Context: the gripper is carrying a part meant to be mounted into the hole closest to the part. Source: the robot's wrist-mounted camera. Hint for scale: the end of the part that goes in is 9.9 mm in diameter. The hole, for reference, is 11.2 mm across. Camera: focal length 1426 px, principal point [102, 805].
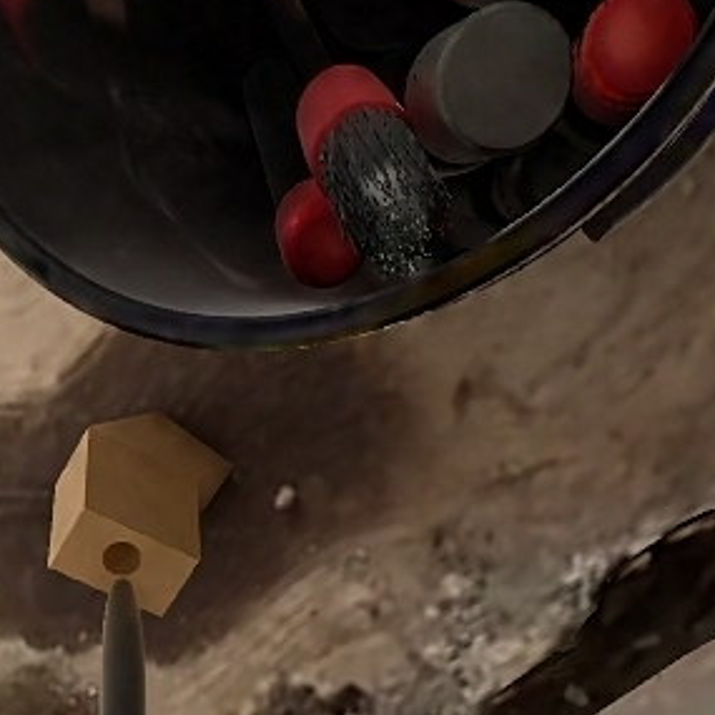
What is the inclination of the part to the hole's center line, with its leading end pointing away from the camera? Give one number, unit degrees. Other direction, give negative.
+12
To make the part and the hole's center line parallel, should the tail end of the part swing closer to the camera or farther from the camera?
farther
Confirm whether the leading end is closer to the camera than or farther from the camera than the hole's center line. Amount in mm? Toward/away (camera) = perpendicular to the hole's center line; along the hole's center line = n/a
farther, 2.7 mm
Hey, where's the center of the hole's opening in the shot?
[121, 558]
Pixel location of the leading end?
[122, 584]
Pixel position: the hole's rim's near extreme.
[122, 541]
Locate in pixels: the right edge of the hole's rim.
[142, 559]
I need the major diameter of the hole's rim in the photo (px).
40 px
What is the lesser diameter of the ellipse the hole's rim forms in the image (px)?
34 px
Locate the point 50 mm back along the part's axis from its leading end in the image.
[123, 662]
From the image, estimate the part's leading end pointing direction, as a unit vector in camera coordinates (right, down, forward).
[0.01, -0.52, 0.86]
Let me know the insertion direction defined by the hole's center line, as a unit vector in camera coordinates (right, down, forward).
[0.02, -0.68, 0.73]
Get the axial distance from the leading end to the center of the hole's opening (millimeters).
8.8 mm
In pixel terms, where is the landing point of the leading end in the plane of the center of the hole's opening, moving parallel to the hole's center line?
[122, 567]
